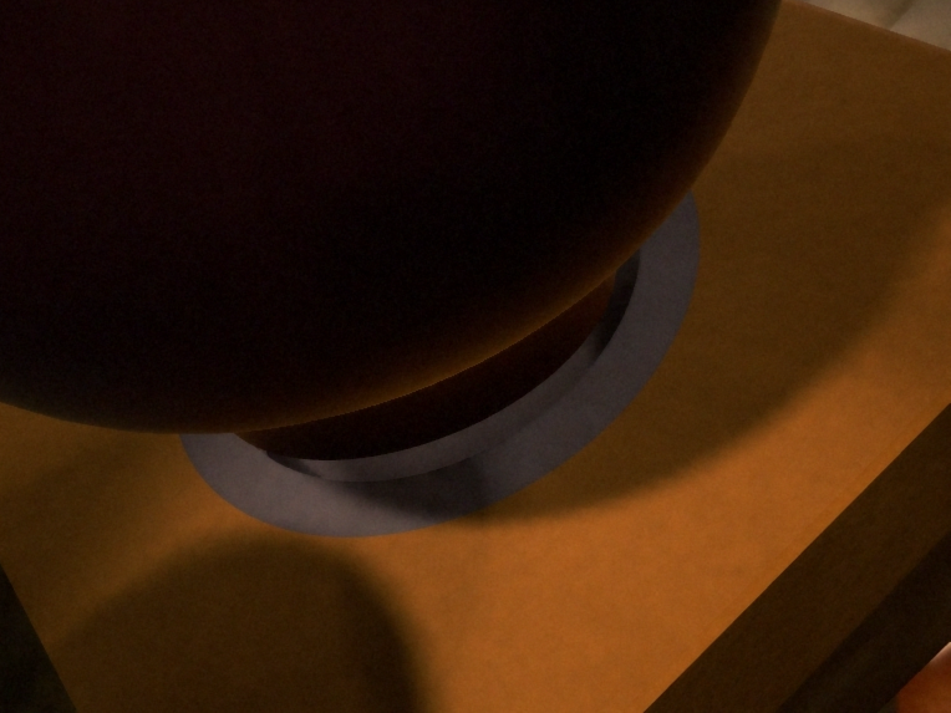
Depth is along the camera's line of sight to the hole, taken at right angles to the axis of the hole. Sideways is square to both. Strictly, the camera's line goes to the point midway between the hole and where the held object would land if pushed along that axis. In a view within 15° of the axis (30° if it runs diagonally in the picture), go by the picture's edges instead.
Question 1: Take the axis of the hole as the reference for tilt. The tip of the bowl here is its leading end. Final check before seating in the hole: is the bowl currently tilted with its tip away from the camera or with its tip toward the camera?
It is tilted with its tip 9.8° toward the camera.
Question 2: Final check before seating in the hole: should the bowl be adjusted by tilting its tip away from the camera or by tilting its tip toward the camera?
It should be adjusted by tilting its tip 9.8° away from the camera.
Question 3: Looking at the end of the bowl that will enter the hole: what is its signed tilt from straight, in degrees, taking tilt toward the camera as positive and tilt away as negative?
9.8°
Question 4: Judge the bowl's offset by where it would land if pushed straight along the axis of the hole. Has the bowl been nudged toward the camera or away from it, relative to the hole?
Toward it
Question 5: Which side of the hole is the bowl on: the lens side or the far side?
the lens side
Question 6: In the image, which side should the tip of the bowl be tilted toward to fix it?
Right
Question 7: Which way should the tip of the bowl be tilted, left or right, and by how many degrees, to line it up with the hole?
Right, 7.6 degrees
